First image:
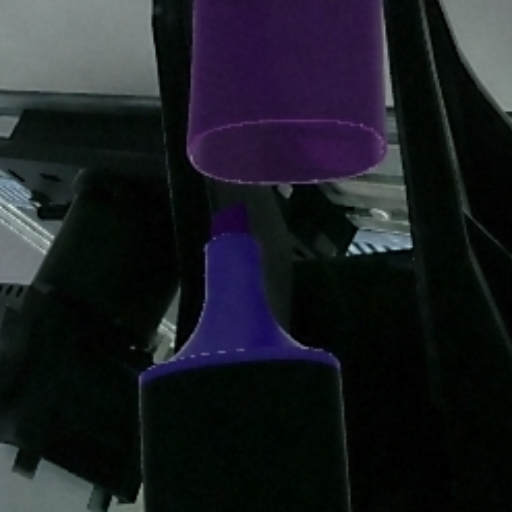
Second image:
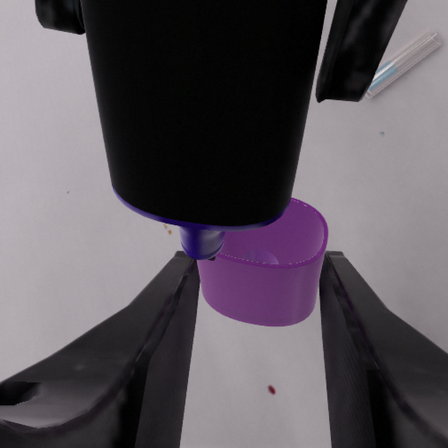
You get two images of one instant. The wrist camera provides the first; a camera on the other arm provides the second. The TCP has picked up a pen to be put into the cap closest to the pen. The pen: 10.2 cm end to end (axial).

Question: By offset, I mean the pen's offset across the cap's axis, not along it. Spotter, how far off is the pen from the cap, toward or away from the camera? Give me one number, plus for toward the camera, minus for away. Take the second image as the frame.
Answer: +7 mm
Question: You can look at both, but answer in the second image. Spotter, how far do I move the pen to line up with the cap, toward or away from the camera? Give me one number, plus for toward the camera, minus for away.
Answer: -7 mm
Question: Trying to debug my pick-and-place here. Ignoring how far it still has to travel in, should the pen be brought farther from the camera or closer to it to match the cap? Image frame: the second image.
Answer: Farther
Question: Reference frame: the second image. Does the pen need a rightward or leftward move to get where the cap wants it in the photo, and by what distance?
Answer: Rightward, 11 mm
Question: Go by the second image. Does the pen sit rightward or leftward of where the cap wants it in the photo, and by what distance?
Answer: Leftward, 11 mm
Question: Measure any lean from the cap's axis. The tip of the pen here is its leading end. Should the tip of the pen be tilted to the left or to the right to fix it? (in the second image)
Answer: The tip should be tilted to the right.
